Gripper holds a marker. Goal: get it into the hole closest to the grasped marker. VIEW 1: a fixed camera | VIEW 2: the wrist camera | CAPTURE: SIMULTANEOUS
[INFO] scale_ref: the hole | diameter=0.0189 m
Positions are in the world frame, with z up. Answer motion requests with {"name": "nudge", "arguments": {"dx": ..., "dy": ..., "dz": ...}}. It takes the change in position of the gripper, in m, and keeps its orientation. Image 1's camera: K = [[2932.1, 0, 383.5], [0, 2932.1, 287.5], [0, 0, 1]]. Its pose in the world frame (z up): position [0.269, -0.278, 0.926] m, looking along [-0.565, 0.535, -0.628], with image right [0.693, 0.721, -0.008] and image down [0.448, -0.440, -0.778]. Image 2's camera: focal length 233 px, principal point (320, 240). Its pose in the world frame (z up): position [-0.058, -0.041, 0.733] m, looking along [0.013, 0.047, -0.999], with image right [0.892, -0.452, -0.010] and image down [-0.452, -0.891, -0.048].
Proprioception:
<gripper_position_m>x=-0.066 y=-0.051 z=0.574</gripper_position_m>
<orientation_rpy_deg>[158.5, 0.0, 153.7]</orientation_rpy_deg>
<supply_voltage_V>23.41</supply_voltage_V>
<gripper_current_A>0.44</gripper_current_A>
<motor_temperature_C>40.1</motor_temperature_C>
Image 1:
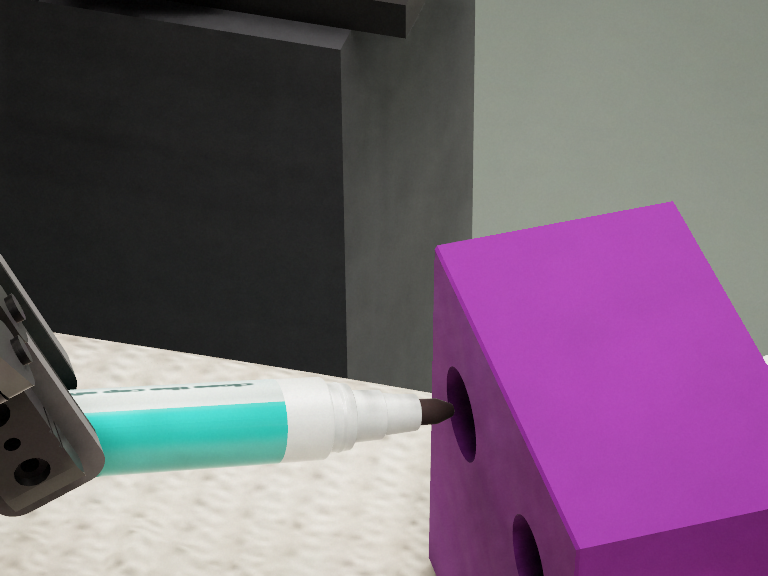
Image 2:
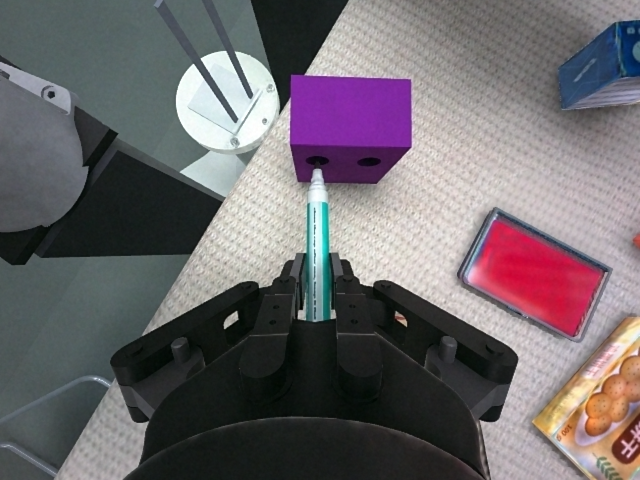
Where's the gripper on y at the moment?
-0.051 m
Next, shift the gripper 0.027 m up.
{"name": "nudge", "arguments": {"dx": 0.000, "dy": 0.000, "dz": 0.027}}
